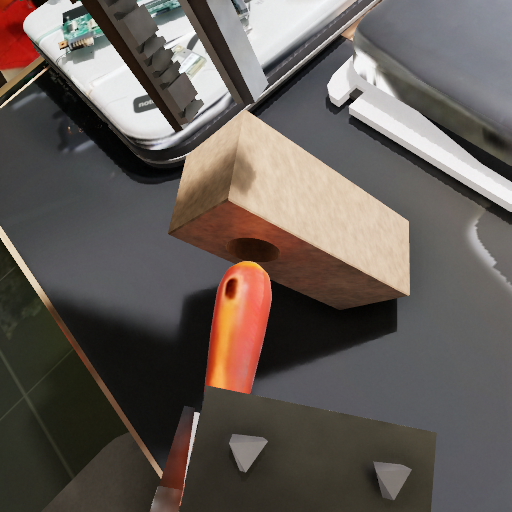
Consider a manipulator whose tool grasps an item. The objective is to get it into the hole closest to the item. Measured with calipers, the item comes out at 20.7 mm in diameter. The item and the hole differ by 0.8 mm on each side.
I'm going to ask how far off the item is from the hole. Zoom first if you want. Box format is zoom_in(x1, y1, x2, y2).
zoom_in(160, 210, 380, 430)
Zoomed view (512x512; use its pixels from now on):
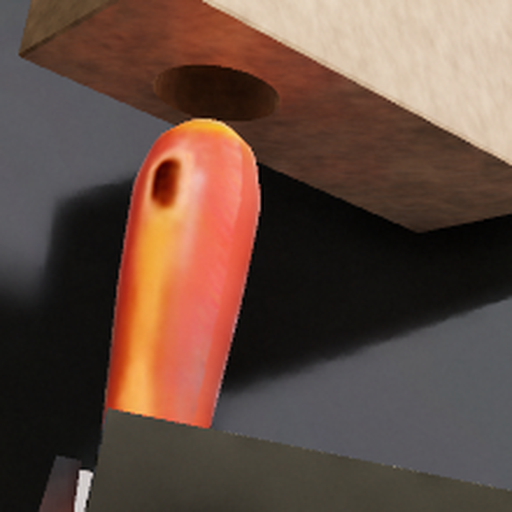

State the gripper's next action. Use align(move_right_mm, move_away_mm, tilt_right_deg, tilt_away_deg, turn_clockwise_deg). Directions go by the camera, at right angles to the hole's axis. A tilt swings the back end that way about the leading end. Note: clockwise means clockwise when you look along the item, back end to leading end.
align(0.4, 4.2, 1, 0, 0)

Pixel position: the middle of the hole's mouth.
(216, 94)

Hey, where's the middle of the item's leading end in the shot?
(209, 128)

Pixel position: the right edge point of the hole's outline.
(279, 104)

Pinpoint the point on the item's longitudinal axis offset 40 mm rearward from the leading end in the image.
(166, 368)

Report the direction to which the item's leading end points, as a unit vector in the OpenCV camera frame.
[0.16, -0.90, 0.41]

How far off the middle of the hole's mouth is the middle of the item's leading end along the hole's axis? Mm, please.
8.3 mm

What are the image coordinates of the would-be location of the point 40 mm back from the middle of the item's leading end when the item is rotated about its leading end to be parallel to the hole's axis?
(172, 368)

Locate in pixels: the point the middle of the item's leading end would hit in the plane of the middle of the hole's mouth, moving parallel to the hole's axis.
(215, 83)
